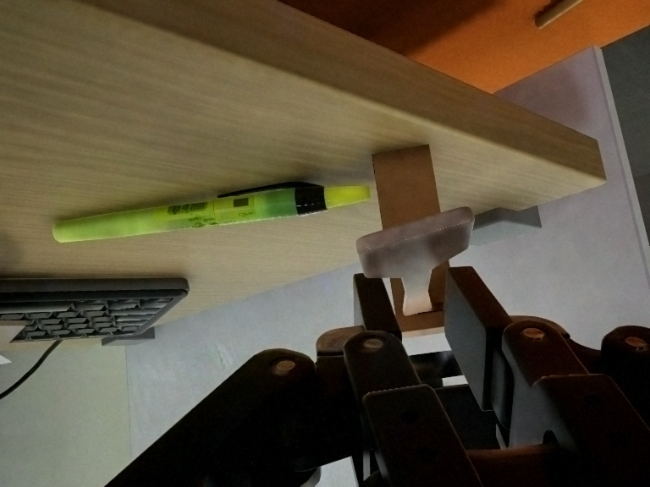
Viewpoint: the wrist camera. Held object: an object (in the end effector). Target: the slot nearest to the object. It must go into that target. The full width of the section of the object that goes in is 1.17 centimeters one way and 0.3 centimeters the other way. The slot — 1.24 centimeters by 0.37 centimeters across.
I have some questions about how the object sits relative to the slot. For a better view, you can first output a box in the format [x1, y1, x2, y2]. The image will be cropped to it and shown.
[370, 250, 470, 350]
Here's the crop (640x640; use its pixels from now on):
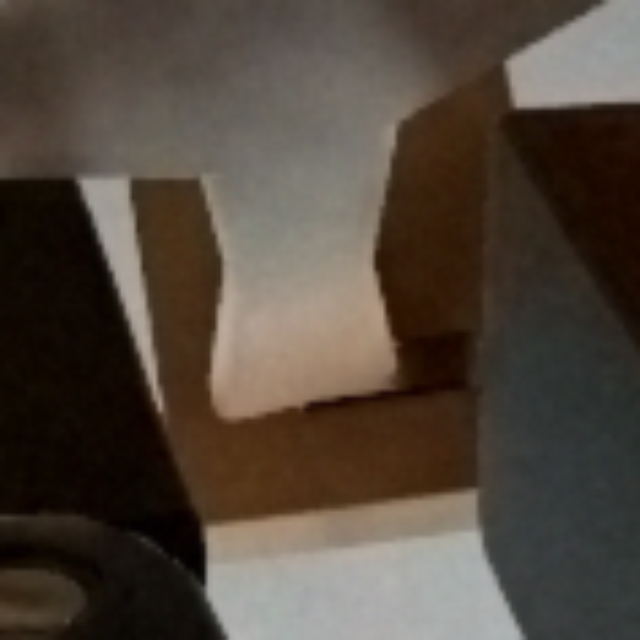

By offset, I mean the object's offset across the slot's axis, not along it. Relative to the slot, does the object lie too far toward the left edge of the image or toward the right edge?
It lies too far toward the left edge.

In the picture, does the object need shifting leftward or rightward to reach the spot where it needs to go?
It needs shifting rightward.

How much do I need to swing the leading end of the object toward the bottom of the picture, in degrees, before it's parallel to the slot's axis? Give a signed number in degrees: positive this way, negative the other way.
0

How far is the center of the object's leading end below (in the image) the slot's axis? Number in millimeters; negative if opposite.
0.7

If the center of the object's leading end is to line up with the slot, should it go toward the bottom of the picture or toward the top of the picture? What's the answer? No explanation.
Up

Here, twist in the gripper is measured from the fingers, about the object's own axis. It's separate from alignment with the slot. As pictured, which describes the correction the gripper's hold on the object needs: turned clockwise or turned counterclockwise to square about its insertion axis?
It needs to be turned clockwise.

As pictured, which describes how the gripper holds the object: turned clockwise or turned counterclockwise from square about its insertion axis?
It's held turned counterclockwise from square.

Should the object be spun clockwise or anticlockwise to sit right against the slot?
clockwise

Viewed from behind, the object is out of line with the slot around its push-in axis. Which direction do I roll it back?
Clockwise

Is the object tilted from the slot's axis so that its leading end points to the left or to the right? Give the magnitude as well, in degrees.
1 degree left

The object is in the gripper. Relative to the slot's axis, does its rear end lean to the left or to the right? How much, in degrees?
1 degree right
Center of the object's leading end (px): [303, 379]
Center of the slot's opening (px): [384, 370]
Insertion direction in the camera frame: [0.17, 0.20, 0.96]

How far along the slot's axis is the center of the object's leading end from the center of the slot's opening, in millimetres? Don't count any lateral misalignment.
Can't tell exactly when looking along the axis: probably 0 to 23 mm. A side view would help.
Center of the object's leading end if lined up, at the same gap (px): [384, 366]
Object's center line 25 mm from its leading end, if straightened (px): [291, 335]
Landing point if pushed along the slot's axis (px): [304, 383]
